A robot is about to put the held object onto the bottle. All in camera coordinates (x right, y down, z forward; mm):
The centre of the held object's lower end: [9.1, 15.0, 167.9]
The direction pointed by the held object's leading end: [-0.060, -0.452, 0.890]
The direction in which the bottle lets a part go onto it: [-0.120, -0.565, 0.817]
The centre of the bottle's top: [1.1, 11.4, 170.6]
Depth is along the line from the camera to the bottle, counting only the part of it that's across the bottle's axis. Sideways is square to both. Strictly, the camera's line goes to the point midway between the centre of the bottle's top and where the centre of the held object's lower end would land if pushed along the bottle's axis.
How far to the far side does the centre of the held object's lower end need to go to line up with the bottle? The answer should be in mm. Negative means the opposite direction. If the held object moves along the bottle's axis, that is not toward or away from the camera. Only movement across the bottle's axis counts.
-2.8
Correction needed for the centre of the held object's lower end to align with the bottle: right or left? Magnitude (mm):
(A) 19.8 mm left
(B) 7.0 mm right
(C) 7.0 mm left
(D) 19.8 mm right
C
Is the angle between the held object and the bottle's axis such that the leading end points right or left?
right
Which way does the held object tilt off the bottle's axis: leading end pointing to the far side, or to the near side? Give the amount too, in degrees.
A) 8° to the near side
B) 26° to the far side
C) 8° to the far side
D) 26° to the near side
C
